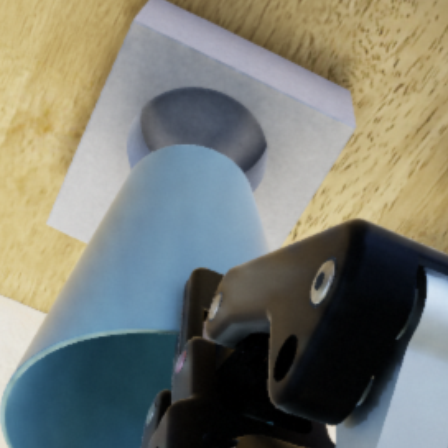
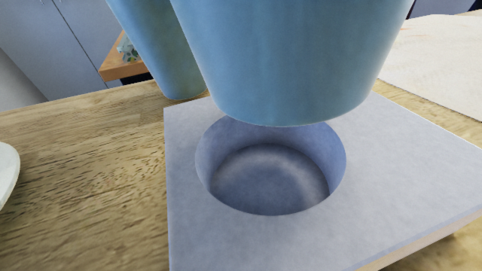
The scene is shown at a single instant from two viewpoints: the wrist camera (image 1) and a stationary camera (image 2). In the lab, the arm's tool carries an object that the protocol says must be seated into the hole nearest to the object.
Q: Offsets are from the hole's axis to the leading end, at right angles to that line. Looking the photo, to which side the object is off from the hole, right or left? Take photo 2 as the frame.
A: Right

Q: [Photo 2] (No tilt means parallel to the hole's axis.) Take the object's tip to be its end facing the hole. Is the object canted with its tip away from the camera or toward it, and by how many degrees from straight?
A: Tip toward the camera, 4.2°

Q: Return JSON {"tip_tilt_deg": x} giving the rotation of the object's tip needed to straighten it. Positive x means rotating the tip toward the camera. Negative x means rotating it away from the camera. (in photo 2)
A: {"tip_tilt_deg": -4.2}

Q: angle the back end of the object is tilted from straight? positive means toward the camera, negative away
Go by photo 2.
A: -4.2°

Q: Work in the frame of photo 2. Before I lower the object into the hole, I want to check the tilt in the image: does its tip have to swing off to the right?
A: No

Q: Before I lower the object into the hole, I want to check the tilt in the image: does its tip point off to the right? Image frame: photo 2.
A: Yes

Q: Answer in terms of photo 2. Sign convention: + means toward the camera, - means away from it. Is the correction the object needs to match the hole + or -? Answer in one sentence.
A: The correction is +.

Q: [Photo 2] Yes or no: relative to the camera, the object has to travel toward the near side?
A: Yes
